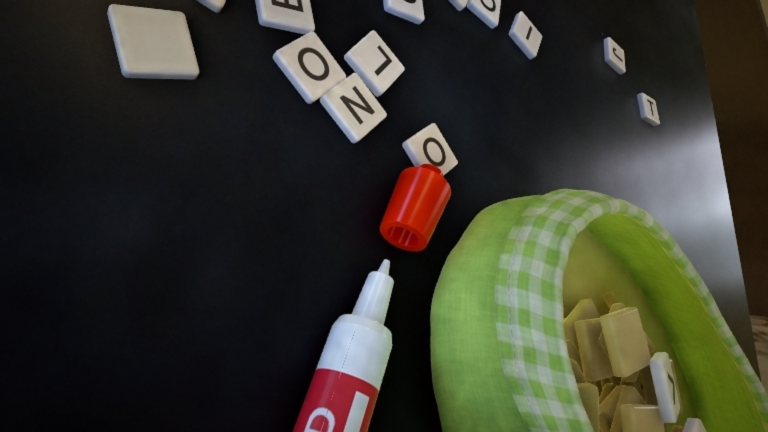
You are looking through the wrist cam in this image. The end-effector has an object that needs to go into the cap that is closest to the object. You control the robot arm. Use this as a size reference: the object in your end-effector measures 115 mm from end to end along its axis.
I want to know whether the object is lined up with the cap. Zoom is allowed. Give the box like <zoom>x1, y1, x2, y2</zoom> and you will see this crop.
<zoom>310, 190, 470, 350</zoom>
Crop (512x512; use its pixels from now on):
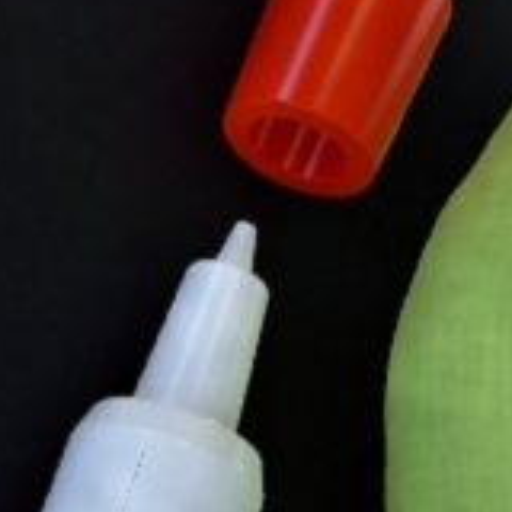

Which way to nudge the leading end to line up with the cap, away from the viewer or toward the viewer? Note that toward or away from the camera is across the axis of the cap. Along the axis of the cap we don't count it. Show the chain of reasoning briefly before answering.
Leading end at [246, 225], cap at [297, 150]
Gap along the axis ≈ 9.0 mm
Pushed straight in, it lands at [279, 151]
Its miss has a component of 8.3 px away from the viewer
Scale that way ≈ 4.95 px/mm
Offset = 8.3 / 4.95 = 1.7 mm
Final answer: Toward
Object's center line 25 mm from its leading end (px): [167, 466]
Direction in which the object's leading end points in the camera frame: [0.29, -0.80, 0.52]
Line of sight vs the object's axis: 64°
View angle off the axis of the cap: 60°
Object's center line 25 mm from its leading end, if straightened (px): [145, 458]
